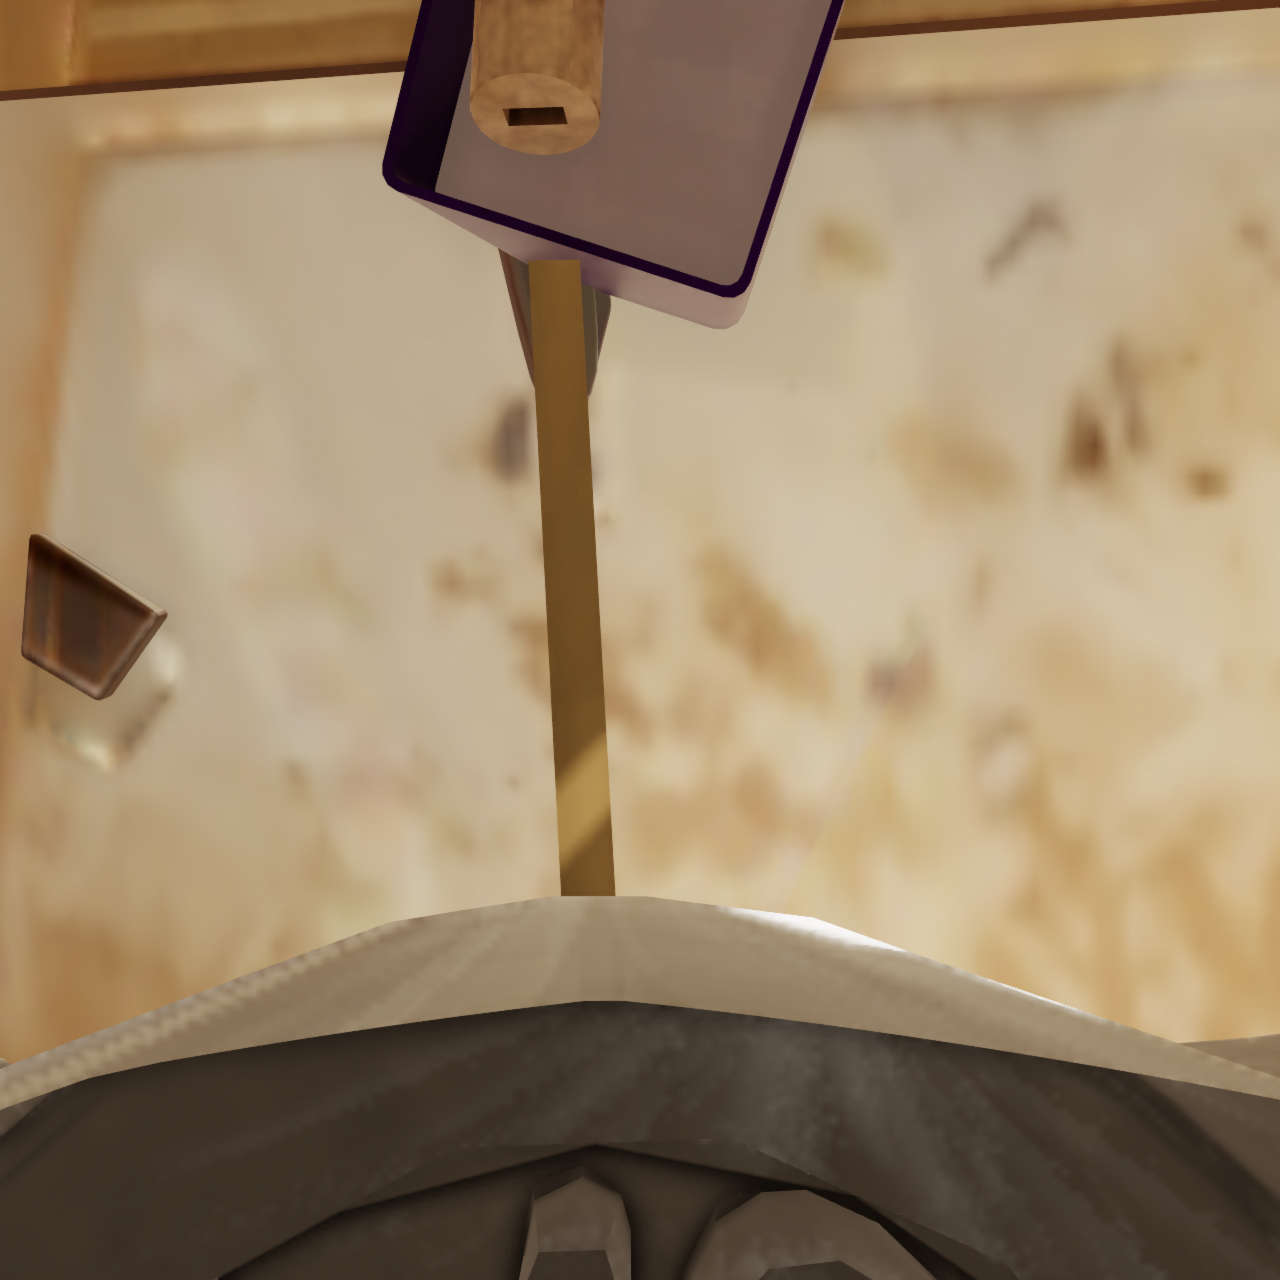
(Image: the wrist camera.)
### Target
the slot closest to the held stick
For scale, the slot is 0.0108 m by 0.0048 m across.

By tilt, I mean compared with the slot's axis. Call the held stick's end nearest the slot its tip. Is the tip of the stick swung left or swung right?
It's swung left.
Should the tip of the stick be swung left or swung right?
It should be swung right.
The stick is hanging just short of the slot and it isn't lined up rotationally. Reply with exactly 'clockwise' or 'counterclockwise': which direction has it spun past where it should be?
clockwise
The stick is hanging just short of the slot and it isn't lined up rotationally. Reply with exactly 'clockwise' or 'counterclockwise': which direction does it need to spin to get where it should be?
counterclockwise
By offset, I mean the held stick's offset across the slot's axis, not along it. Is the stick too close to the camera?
No.
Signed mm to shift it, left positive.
4.4 mm
